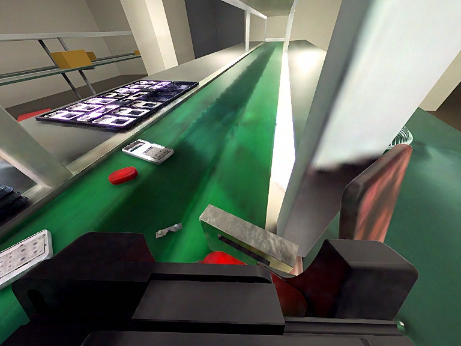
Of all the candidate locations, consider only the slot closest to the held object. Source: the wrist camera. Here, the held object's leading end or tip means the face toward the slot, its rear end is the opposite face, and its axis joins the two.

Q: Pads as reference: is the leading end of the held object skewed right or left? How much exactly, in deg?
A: Can't tell exactly from this view: somewhere between 0 degrees and 81 degrees right. I'd look again from closer, or from another side.
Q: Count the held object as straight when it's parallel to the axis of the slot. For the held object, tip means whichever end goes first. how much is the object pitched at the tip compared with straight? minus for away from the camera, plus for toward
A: -12°
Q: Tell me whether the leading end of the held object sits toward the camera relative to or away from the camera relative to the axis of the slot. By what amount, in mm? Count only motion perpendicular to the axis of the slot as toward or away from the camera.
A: Can't tell exactly from this view: somewhere between 10.0 mm toward and 4.0 mm away. A closer look or another angle would help.
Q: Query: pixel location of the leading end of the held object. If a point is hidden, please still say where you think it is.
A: (236, 261)
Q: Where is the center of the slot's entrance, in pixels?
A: (242, 249)
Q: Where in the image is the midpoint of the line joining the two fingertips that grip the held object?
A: (228, 264)
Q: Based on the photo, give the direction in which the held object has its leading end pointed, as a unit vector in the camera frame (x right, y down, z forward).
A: [0.45, -0.47, 0.76]
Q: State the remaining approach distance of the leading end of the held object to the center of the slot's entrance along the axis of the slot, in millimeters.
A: 12.5 mm
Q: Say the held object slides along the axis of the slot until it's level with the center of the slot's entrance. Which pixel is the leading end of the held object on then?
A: (242, 249)
